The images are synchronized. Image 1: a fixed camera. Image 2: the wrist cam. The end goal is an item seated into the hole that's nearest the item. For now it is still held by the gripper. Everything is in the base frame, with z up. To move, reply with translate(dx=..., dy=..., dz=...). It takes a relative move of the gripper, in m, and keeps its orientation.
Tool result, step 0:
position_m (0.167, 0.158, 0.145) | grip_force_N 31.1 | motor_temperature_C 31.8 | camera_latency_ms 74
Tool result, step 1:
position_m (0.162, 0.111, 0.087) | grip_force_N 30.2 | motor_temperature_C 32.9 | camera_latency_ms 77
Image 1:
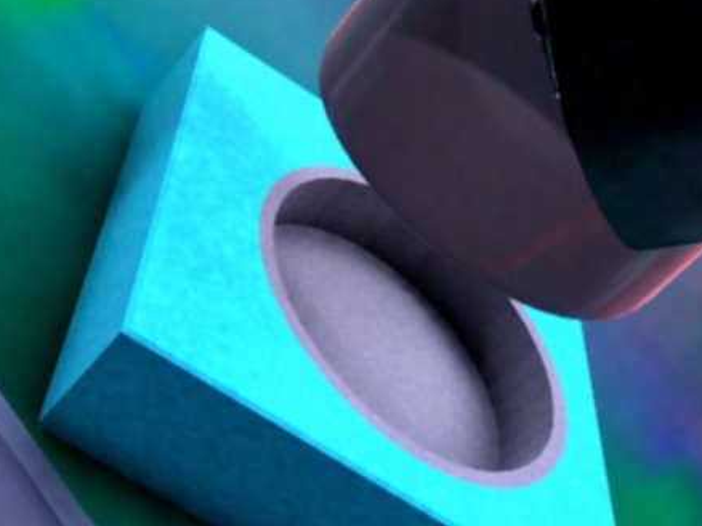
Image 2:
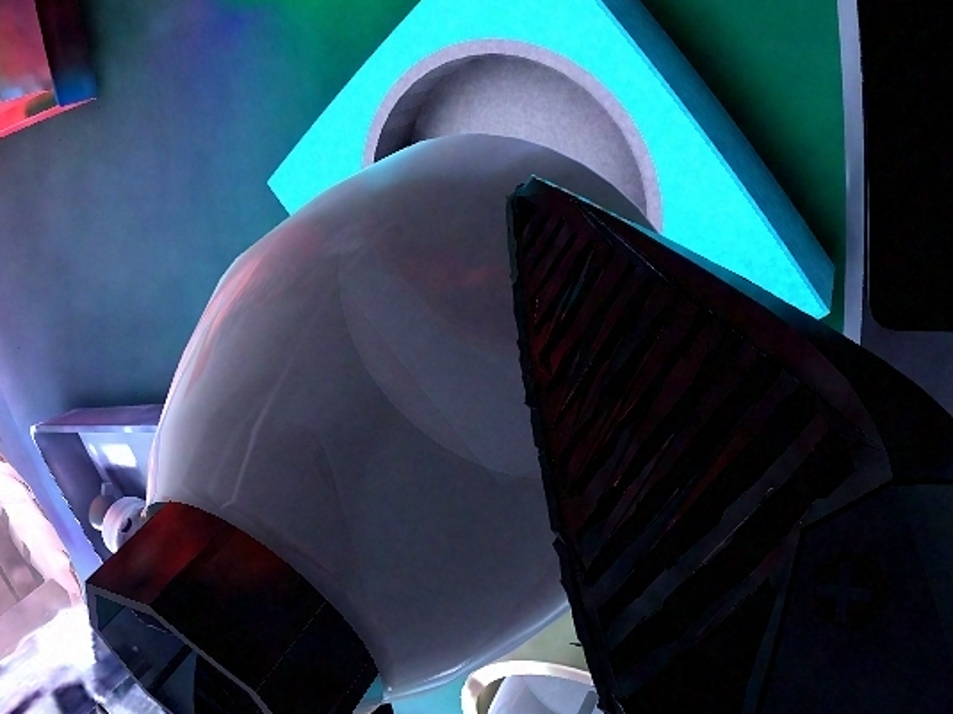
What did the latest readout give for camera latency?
77 ms

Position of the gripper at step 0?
(0.167, 0.158, 0.145)

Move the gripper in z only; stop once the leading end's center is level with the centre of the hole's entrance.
translate(dx=0.000, dy=0.000, dz=-0.040)
